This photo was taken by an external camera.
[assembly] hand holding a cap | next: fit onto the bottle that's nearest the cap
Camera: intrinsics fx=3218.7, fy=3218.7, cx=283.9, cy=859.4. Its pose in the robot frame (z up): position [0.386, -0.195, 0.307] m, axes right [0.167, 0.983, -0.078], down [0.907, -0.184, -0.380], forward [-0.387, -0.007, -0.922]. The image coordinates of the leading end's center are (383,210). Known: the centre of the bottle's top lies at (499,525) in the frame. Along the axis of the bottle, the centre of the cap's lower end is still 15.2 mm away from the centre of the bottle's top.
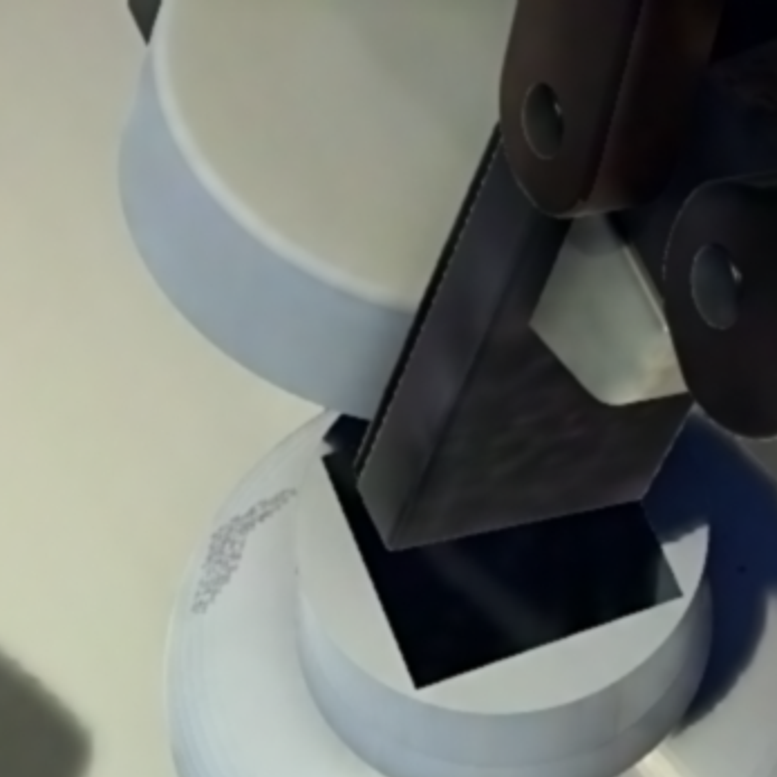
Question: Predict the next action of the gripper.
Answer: Swing the cap's top 19 degrees left and 8 degrees to the near side, pivoting on its leading end. Shift the cap 0.0071 m right and 0.0183 m to the near side. Then push it straight on.
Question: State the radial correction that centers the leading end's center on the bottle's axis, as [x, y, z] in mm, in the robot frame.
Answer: [19.1, 4.6, 0.0]
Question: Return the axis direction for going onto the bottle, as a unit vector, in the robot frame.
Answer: [0.00, 0.00, -1.00]
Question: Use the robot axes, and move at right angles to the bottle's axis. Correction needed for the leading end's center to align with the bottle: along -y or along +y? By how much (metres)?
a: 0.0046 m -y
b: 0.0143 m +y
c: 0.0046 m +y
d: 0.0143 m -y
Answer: c
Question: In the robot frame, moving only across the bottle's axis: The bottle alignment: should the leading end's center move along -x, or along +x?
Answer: +x
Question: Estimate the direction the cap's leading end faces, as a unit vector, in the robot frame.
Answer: [0.09, -0.34, -0.94]
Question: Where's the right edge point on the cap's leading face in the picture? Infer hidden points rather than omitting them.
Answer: (639,250)
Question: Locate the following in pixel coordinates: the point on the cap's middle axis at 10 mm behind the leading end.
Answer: (422,115)
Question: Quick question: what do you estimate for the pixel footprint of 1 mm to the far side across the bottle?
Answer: 11.9
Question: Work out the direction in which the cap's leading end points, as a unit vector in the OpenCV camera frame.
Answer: [-0.25, 0.50, 0.83]
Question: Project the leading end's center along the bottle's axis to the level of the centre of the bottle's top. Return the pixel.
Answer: (393,321)
